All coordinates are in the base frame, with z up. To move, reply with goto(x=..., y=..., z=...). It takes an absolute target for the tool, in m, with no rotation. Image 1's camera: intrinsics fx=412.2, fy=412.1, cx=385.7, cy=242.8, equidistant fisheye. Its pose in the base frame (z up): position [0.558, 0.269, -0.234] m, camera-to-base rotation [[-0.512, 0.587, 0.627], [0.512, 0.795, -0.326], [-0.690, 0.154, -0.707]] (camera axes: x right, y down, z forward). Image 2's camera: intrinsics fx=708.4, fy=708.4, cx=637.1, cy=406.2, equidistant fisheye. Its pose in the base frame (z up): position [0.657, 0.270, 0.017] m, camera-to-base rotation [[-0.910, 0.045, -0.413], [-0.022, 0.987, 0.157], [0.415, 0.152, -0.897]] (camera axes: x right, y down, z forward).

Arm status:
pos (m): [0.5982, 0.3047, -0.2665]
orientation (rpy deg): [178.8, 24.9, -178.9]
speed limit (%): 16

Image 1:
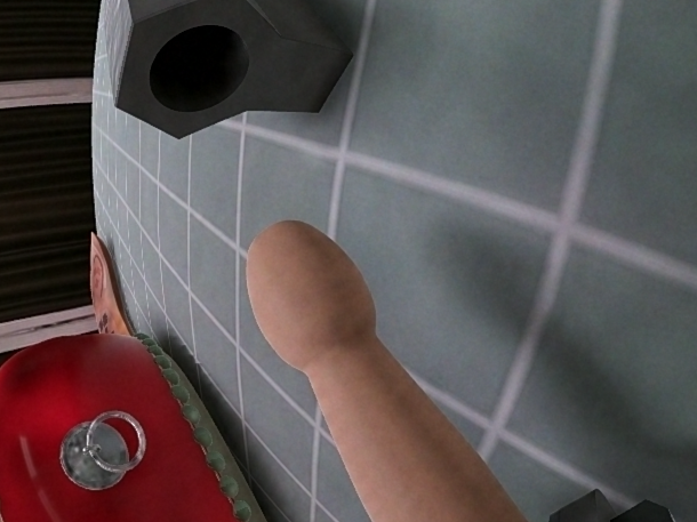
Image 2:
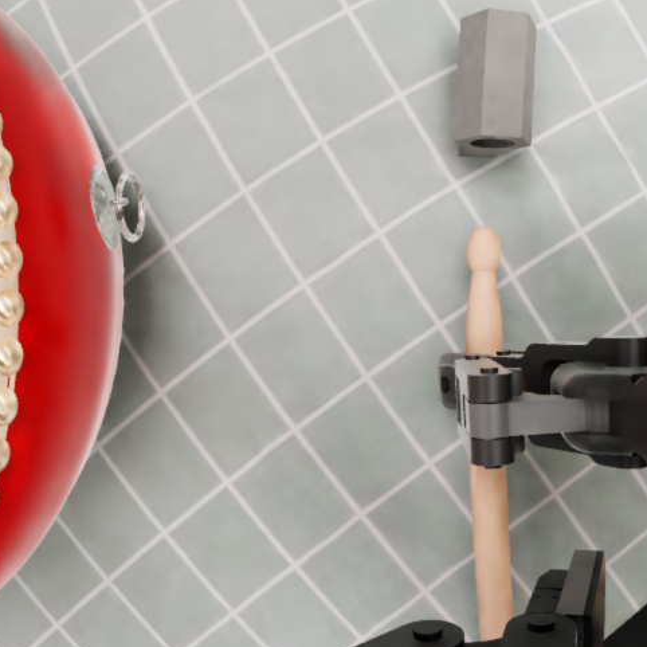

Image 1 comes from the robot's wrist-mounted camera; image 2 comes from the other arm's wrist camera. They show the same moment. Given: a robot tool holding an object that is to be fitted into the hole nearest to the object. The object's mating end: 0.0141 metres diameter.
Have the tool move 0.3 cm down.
goto(x=0.5982, y=0.3047, z=-0.2695)
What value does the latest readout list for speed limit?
16%
